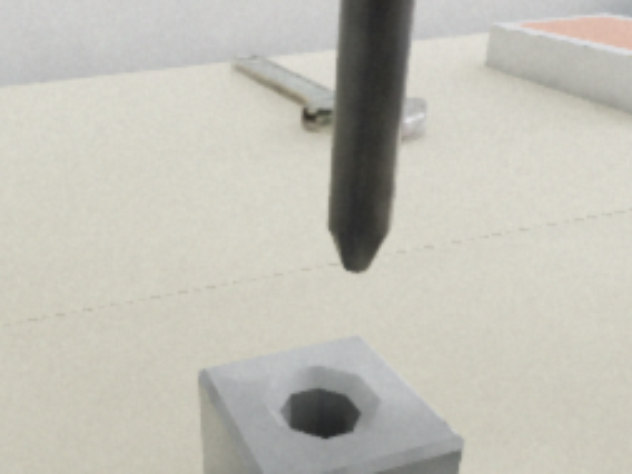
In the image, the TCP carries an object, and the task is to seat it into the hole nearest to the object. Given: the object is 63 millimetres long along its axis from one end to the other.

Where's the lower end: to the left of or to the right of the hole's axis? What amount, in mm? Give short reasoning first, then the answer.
Lower end at (355, 268), hole at (320, 399)
Gap along the axis ≈ 17.4 mm
Pushed straight in, it lands at (346, 399)
Its miss has a component of 25.8 px to the right
Scale that way ≈ 8.62 px/mm
Offset = 25.8 / 8.62 = 3.0 mm
Answer: Right, 3.0 mm
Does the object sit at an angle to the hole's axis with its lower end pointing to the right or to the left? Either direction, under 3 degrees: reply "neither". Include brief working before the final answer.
Lower end at (355, 268)
20 mm back along its center line: (371, 75)
If it were straight, that would be at (369, 75)
The difference has a component of 1.6 px to the right
At about 11.21 px/mm, that's 1.6 / 11.21 = 0.1 mm
Its tail end leans asin(0.1 / 20) = 0° that way
Answer: neither
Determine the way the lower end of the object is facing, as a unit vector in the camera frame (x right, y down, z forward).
[0.05, 0.87, 0.49]
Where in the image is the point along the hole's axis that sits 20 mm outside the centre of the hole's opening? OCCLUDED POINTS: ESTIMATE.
(328, 247)
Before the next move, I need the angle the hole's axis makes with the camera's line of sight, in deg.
52 degrees
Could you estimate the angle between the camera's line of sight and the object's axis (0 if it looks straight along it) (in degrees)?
63 degrees
